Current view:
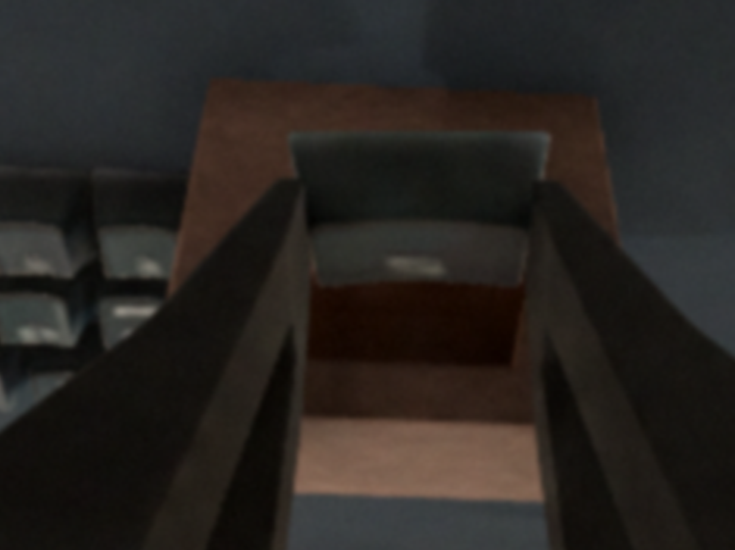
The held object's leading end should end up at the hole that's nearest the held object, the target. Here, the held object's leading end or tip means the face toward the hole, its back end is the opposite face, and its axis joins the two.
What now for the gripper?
Tilt the held object's back end 3 degrees right and 5 degrees to the far side, pivoting on its leading end. Then push it straight in.
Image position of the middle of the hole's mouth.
[411, 314]
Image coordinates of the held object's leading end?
[418, 251]
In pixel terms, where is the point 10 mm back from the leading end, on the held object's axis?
[418, 205]
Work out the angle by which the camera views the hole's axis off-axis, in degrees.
30 degrees
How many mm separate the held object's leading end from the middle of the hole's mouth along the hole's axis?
13.0 mm
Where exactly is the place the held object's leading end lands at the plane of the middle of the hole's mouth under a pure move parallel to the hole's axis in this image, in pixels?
[411, 311]
